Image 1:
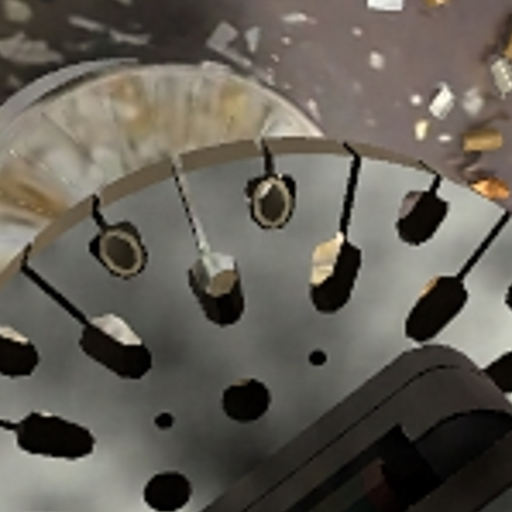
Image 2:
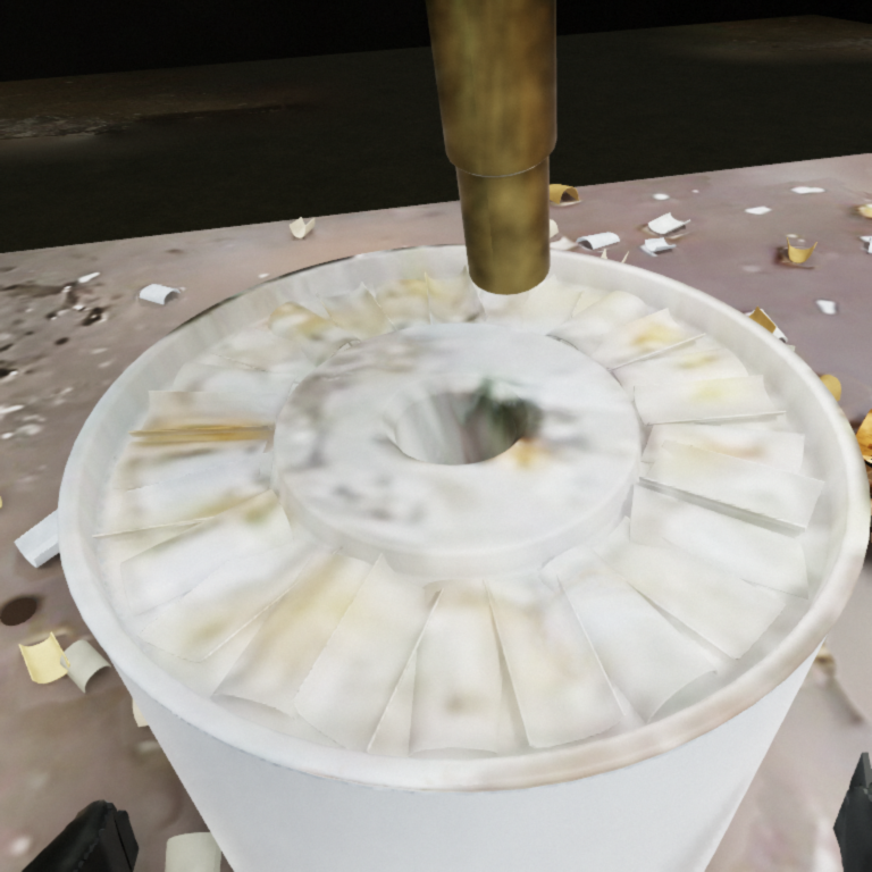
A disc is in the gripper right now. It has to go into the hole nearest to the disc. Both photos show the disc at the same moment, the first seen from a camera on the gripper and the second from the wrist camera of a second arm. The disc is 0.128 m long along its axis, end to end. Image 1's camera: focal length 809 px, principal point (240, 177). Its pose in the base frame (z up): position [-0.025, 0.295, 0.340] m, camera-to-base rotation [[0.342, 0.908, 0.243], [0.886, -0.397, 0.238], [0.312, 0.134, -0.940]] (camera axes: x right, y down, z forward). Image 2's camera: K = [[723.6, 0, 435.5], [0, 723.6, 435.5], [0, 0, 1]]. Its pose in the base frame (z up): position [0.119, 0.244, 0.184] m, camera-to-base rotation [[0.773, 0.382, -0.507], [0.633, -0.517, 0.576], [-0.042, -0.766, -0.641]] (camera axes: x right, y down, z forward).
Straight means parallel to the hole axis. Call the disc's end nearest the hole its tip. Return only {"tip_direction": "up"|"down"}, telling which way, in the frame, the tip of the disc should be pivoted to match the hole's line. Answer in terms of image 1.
{"tip_direction": "down"}
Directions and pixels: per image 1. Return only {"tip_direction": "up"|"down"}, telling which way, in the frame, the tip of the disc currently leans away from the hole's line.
{"tip_direction": "up"}
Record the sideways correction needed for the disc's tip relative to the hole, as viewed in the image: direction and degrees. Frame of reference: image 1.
Left, 11°
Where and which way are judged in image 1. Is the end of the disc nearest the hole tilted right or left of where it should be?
right
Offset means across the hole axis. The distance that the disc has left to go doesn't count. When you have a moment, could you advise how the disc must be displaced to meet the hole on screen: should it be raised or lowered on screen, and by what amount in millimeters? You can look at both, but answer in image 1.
Lowered, 1 mm
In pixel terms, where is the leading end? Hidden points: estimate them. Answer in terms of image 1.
(230, 290)
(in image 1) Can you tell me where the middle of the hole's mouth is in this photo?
(169, 274)
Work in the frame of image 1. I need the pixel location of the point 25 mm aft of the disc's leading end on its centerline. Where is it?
(241, 330)
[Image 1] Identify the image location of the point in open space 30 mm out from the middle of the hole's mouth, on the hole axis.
(195, 301)
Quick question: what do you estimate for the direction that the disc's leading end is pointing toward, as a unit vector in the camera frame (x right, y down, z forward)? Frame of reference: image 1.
[-0.13, -0.27, 0.95]
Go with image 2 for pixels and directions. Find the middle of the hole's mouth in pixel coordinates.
(454, 415)
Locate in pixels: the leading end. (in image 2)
(509, 268)
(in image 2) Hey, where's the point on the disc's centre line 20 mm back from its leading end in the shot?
(501, 156)
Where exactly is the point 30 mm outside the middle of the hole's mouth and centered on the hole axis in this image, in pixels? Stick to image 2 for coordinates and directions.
(449, 260)
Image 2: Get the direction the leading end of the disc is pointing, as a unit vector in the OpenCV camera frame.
[0.13, 0.61, 0.78]
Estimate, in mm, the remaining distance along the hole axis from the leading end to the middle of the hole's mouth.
25 mm
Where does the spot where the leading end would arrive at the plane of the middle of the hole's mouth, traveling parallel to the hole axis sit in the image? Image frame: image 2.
(506, 392)
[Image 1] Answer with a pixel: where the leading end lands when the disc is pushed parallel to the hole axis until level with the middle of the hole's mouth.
(206, 268)
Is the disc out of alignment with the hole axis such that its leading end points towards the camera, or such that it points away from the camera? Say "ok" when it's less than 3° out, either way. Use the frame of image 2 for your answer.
Away
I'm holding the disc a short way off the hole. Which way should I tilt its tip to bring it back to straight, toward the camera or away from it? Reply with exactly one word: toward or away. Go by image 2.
toward
